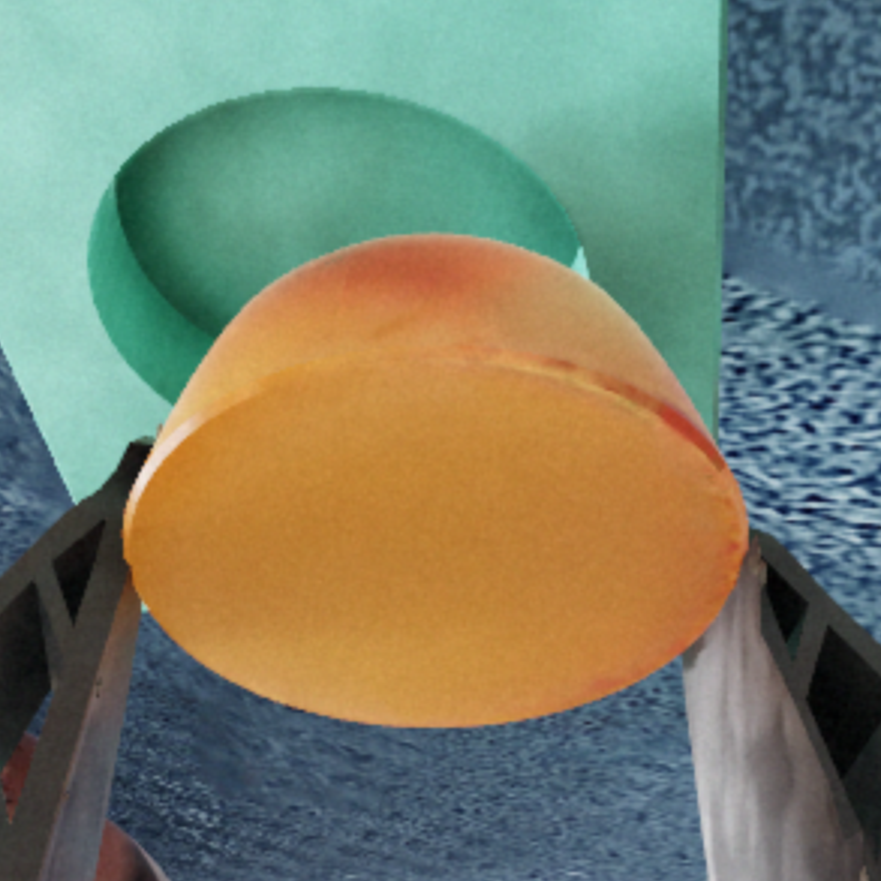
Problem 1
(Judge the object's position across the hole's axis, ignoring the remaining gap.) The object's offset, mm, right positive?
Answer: 7.7 mm

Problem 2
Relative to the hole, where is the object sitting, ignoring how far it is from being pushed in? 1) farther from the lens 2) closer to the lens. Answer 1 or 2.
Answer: 1

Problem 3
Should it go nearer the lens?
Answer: Yes

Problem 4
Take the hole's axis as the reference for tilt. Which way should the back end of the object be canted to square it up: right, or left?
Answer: It should be canted left.

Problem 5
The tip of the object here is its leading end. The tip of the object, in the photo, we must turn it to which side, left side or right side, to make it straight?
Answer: right
